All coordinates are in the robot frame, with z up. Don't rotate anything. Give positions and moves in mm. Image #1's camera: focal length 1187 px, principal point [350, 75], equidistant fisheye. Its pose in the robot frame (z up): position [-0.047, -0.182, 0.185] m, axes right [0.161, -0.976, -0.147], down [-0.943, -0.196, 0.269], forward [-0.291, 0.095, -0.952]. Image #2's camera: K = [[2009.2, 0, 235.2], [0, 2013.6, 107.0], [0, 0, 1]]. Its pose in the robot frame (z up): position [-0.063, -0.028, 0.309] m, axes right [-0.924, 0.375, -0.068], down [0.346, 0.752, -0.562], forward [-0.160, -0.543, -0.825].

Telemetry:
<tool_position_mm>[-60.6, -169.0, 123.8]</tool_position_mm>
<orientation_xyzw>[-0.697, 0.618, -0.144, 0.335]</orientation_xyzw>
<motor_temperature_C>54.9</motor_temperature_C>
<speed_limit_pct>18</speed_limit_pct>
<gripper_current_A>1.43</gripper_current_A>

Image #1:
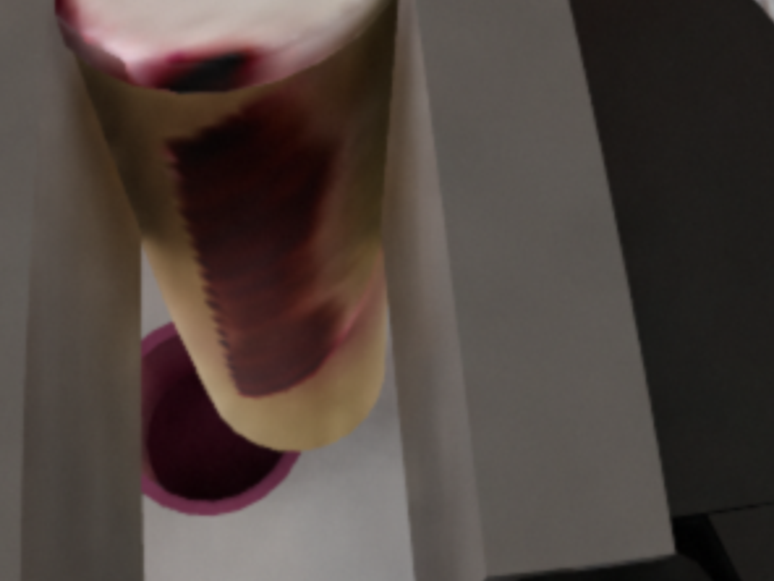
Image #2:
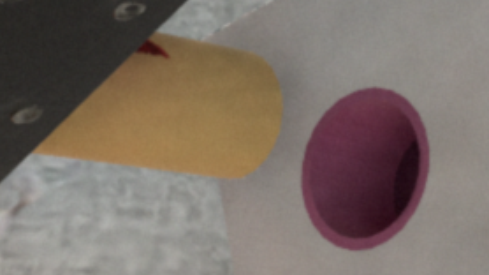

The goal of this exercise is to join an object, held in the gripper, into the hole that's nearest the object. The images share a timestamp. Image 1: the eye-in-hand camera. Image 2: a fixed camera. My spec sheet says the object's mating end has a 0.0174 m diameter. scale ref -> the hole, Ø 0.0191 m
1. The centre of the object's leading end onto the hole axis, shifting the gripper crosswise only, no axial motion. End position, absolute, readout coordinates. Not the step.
[-63.6, -159.6, 126.6]
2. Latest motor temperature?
54.9 C
